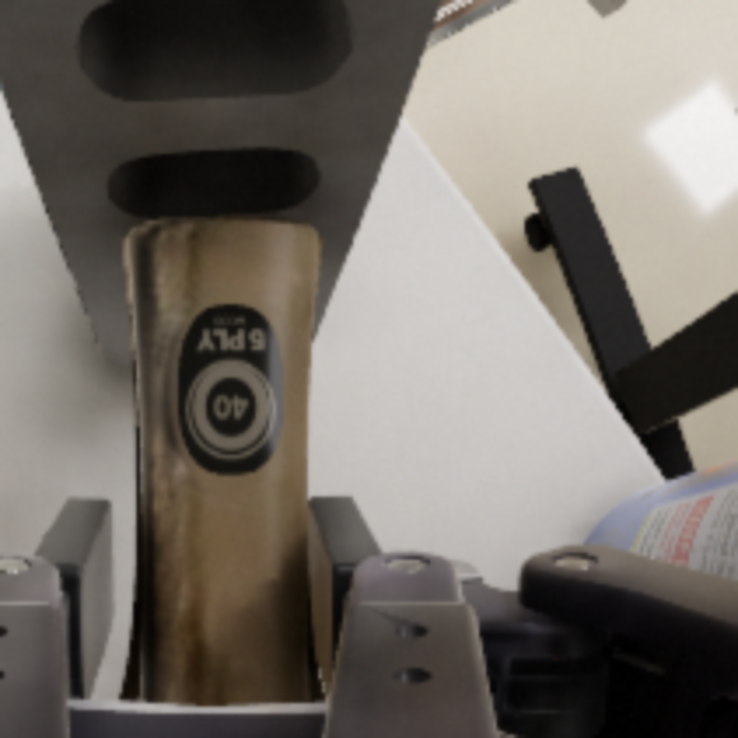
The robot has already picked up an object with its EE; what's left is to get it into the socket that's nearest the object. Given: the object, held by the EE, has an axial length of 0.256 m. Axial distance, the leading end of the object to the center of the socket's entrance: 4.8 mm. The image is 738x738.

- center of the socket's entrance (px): (213,186)
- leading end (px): (222,239)
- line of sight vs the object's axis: 69°
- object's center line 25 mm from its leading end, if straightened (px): (232,384)
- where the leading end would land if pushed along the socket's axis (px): (220,212)
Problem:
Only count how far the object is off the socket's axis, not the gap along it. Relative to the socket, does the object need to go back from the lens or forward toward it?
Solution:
Forward toward the lens, 11 mm.
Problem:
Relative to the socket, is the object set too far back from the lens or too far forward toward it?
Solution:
Too far back from the lens, 11 mm.
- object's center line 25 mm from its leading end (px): (220,384)
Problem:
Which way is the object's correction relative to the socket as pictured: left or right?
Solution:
Left
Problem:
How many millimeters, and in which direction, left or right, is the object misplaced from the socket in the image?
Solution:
1 mm, right
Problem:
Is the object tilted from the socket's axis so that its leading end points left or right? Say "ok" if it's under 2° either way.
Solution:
right
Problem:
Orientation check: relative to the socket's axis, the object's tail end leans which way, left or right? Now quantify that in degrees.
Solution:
4° left
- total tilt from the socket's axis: 4°
